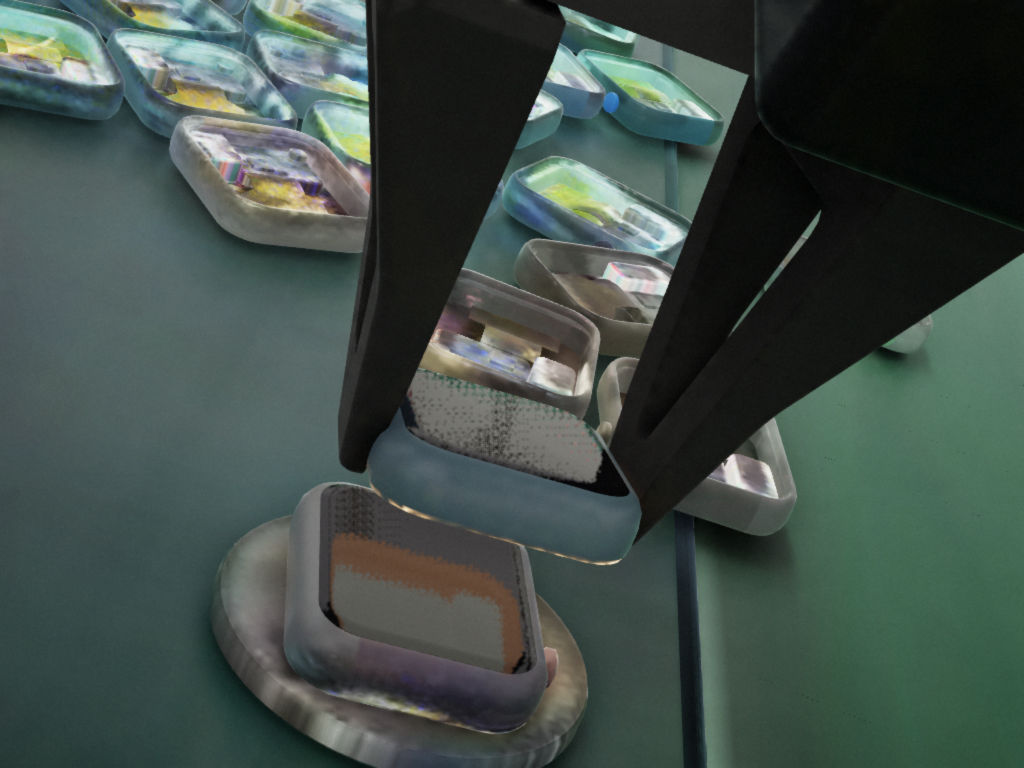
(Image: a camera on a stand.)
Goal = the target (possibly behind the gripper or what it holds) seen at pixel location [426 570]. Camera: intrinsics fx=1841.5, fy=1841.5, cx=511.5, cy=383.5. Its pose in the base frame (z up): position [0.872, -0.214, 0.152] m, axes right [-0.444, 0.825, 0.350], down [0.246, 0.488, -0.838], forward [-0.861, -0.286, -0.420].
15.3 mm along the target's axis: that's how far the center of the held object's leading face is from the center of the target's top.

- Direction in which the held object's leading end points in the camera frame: [-0.32, 0.92, 0.22]
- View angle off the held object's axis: 74°
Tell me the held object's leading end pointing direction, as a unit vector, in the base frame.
[0.18, 0.12, -0.98]
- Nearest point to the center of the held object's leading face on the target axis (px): [463, 483]
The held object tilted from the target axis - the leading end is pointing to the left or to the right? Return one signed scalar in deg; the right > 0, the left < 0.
3
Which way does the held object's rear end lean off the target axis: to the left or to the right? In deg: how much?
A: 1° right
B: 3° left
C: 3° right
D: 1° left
B
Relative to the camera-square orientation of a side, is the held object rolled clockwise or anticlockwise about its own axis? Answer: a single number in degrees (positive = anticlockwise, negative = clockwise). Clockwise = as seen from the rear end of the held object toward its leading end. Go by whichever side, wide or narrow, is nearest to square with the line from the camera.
13
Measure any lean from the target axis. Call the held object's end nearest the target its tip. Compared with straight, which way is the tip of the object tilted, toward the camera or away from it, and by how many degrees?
Toward the camera, 12°
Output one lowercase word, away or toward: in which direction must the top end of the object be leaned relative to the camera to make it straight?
toward
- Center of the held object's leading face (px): [484, 486]
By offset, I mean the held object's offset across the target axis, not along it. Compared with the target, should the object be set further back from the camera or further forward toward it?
Further forward
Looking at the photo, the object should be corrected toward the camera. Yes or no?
Yes
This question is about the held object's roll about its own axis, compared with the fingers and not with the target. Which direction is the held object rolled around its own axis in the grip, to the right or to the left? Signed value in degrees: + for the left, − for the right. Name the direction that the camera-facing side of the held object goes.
1
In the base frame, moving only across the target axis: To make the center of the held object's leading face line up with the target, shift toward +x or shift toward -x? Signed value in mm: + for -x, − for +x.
-2
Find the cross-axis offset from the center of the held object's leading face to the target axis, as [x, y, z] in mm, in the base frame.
[2.4, -2.2, 0.0]
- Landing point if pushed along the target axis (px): [447, 573]
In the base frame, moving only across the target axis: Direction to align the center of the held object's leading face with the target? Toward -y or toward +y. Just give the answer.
-y
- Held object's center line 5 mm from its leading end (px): [495, 453]
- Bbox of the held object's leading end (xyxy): [350, 405, 636, 578]
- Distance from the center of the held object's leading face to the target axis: 3 mm
